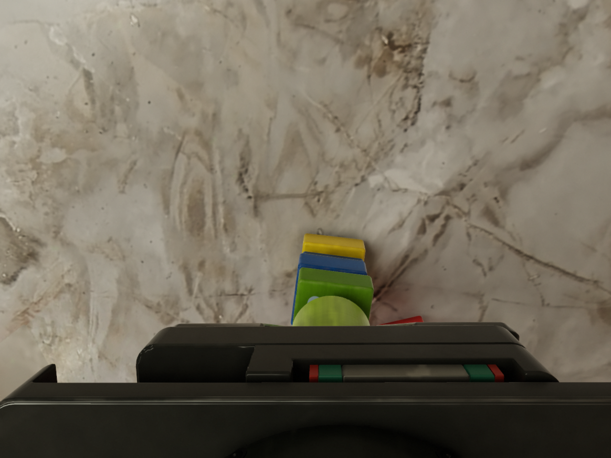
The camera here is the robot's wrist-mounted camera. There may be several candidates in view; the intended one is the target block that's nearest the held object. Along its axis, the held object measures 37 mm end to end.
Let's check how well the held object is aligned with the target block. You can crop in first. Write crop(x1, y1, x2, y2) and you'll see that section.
crop(280, 260, 430, 410)
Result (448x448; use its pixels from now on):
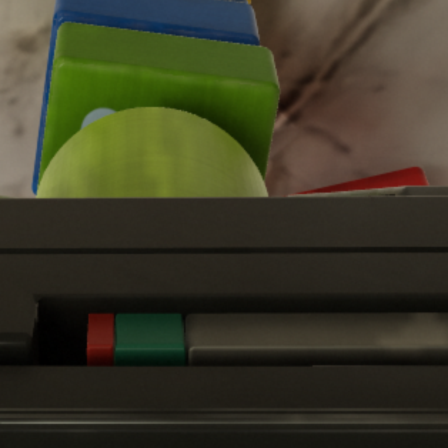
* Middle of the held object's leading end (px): x=151, y=218
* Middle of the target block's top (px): x=152, y=175
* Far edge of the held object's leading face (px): x=153, y=330
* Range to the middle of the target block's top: 19.9 cm
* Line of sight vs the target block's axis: 27°
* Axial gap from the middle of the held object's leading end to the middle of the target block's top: 10.9 mm
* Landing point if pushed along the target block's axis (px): x=151, y=177
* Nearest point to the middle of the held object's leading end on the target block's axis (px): x=152, y=217

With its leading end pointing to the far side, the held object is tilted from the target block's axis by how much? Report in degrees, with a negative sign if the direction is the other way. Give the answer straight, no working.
9

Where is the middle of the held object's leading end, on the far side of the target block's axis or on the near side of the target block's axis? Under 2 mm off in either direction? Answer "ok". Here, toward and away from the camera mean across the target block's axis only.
ok
